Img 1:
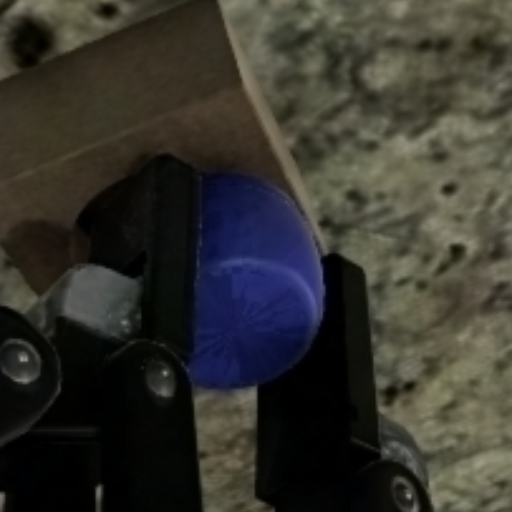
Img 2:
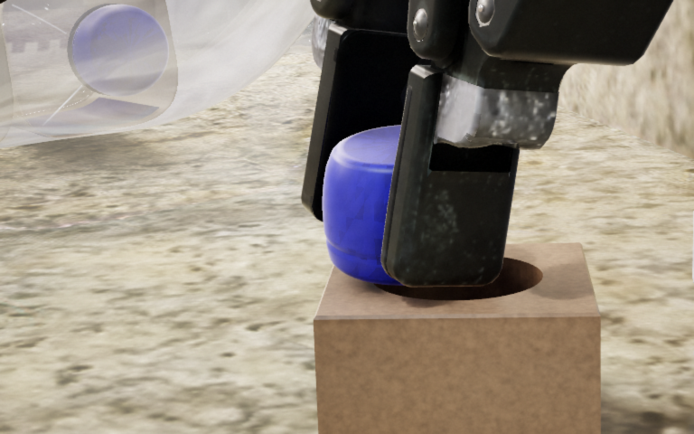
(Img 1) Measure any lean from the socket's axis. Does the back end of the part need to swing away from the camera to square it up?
Yes

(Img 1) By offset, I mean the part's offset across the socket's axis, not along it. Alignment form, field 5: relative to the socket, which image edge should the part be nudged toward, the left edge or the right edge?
Left edge
